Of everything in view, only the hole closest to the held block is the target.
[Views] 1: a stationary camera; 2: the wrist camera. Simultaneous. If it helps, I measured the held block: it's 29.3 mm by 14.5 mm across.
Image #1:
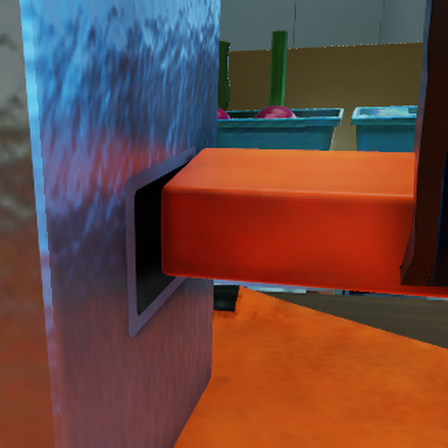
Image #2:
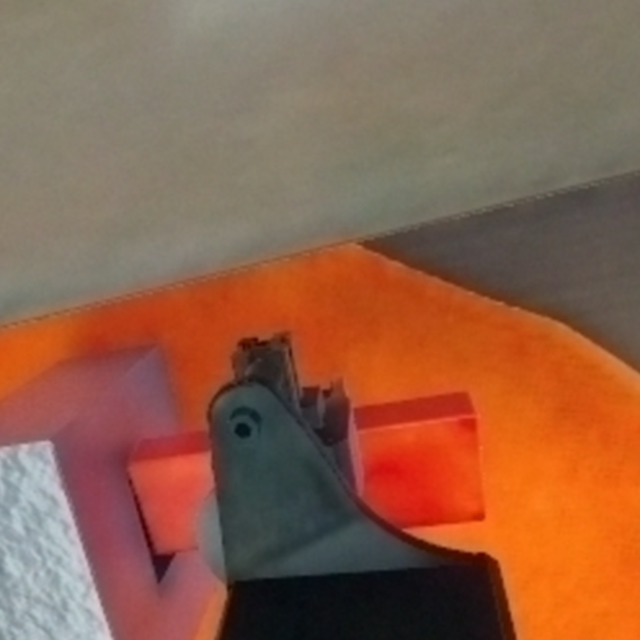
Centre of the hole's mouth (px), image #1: (166, 232)
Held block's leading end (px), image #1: (182, 207)
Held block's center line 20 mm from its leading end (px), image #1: (301, 213)
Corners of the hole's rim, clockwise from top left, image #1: (133, 191), (190, 160), (190, 262), (136, 318)
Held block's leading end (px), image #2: (146, 497)
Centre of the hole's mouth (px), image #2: (153, 517)
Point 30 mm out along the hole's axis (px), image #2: (256, 507)
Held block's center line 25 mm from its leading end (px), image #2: (234, 486)
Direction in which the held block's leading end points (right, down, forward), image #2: [-0.95, 0.13, 0.27]
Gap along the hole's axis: 0.7 mm
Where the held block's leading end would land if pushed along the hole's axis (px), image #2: (144, 497)
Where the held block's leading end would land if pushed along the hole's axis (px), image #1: (178, 207)
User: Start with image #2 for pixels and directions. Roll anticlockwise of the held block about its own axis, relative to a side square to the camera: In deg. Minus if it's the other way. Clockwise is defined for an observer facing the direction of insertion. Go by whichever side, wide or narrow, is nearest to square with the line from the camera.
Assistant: +28
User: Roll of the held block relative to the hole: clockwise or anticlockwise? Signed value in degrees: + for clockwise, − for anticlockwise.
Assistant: -5
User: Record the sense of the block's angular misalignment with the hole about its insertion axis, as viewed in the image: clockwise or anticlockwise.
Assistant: anticlockwise
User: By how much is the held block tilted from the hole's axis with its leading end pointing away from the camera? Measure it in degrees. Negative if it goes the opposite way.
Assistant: -1
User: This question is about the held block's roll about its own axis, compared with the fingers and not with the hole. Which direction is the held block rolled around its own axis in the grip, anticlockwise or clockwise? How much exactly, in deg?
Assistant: 0 degrees
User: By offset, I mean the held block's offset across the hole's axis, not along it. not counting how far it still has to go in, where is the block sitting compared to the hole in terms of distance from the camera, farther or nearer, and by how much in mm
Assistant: nearer, 5.7 mm
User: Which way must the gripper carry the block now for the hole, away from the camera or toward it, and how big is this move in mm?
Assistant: Away from the camera, 5.7 mm.
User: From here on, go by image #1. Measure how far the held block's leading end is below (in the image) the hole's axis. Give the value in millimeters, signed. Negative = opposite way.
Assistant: -4.2
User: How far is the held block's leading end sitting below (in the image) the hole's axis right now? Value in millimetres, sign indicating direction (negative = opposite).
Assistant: -4.2
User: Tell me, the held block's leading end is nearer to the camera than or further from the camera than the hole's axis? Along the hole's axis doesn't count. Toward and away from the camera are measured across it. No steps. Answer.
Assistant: Further
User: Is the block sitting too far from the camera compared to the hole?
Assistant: Yes
